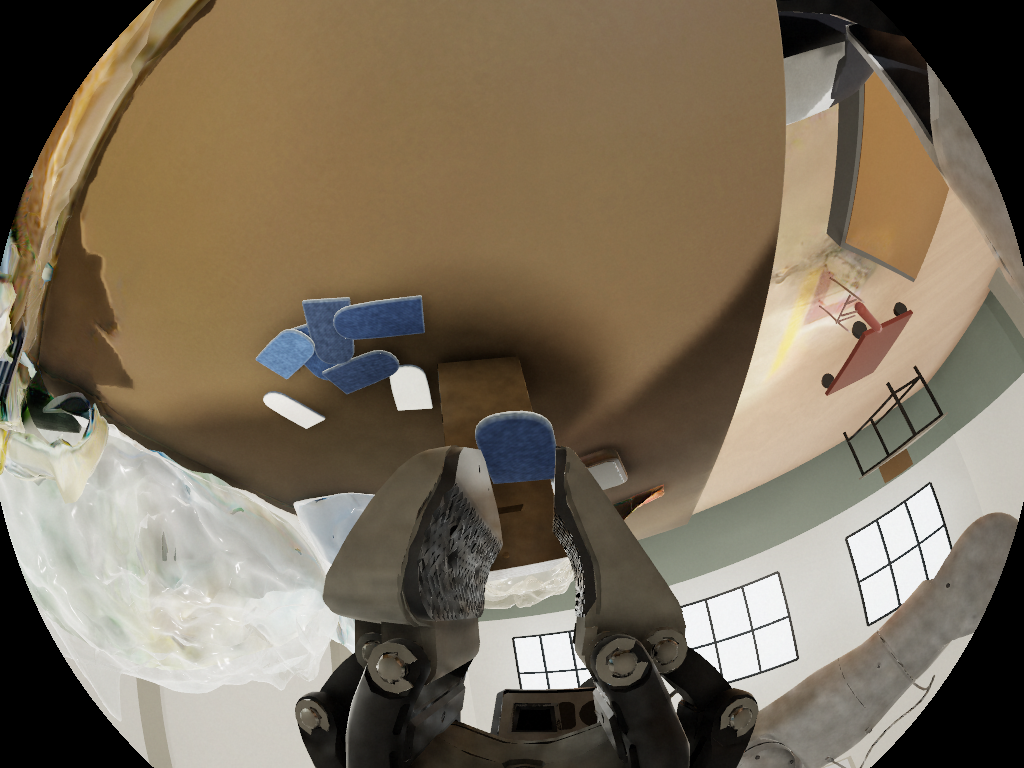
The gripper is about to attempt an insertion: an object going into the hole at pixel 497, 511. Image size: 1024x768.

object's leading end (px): (525, 478)
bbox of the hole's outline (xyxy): [469, 503, 525, 518]
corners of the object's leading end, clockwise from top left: (493, 478), (558, 472), (558, 478), (493, 484)
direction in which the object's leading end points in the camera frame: [0.13, 0.59, 0.80]
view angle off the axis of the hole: 17 degrees
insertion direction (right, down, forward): [-0.09, 0.59, 0.80]
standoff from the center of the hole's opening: 29.7 mm
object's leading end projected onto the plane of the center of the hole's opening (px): (515, 507)
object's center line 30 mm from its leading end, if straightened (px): (542, 429)

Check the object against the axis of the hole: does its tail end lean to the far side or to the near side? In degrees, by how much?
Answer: near side, 3 degrees

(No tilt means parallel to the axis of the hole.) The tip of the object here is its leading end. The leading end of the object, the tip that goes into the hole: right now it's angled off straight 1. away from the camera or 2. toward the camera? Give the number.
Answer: 1

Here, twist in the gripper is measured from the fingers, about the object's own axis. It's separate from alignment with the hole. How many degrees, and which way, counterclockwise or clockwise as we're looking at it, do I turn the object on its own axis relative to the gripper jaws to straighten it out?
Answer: 2 degrees clockwise

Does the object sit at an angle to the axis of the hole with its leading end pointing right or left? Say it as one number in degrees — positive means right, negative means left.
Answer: 12

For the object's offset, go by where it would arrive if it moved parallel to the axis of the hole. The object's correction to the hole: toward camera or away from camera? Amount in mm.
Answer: Toward camera, 3.2 mm.

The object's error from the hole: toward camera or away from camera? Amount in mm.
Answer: Away from camera, 3.2 mm.

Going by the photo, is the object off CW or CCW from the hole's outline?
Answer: It's off 9° CW.
